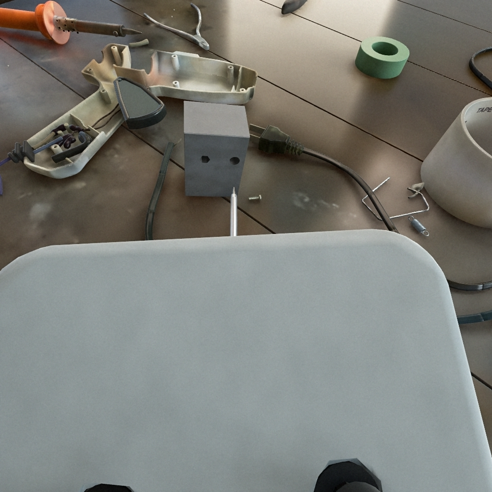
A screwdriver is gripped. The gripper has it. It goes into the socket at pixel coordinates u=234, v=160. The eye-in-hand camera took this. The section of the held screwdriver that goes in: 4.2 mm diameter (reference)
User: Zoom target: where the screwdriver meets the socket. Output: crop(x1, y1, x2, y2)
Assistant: crop(180, 120, 280, 220)
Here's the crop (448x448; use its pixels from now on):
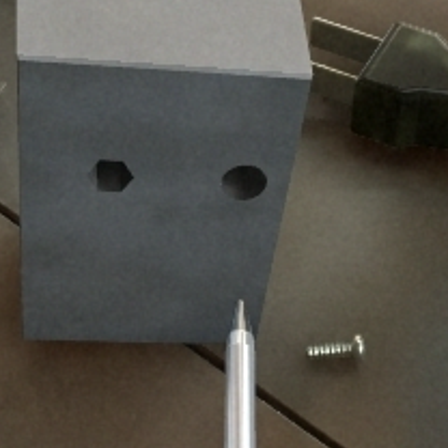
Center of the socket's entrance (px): [243, 182]
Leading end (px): [240, 301]
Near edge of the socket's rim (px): [241, 165]
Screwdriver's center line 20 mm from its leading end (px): [240, 410]
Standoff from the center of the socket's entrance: 15 mm
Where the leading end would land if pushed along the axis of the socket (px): [232, 230]
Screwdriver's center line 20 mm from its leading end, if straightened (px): [252, 408]
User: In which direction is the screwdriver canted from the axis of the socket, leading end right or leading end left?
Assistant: Right
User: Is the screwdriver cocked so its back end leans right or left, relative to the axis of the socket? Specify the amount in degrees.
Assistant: Left, 5.0°
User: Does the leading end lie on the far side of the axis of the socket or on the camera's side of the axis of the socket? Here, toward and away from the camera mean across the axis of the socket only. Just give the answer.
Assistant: Far side
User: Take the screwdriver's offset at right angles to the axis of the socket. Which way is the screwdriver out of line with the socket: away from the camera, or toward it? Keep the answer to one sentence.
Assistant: It is out of line away from the camera.
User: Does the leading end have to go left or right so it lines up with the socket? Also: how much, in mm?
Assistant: Right, 3 mm
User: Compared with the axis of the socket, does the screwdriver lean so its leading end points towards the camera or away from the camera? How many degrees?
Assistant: Towards, 0.8°
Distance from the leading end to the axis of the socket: 10 mm
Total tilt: 5.1°
